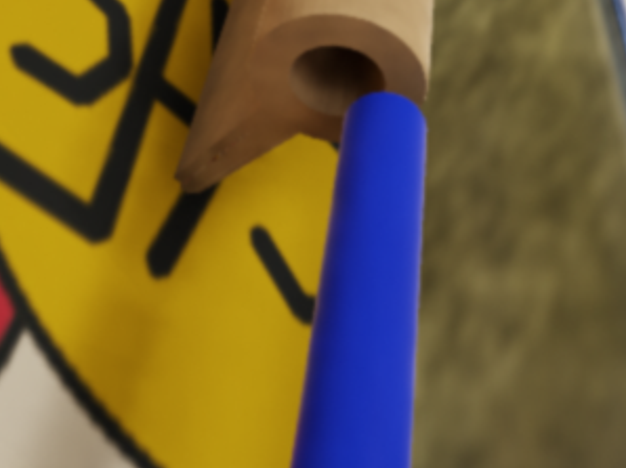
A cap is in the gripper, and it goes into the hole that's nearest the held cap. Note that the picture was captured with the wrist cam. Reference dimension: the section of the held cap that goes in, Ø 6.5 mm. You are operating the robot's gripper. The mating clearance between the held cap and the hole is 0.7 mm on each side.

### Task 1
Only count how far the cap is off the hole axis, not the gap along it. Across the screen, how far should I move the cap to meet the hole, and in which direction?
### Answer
4.3 mm to the left

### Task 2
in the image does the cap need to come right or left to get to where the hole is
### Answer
left

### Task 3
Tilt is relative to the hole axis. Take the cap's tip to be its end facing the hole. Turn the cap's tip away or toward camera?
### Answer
toward

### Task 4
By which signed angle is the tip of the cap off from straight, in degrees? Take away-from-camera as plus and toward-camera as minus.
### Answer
+4°

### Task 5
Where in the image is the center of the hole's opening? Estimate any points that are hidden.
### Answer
(337, 81)

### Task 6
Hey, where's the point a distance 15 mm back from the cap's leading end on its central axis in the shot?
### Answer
(368, 284)

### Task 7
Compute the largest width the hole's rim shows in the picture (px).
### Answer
97

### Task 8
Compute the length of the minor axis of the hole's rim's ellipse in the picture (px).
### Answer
69

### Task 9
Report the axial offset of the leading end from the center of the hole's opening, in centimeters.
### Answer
0.36

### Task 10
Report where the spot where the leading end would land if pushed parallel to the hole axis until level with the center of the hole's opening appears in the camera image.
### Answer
(388, 88)

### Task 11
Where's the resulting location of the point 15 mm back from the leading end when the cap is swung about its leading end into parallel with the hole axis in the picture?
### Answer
(366, 294)

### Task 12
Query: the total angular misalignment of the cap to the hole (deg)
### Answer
4
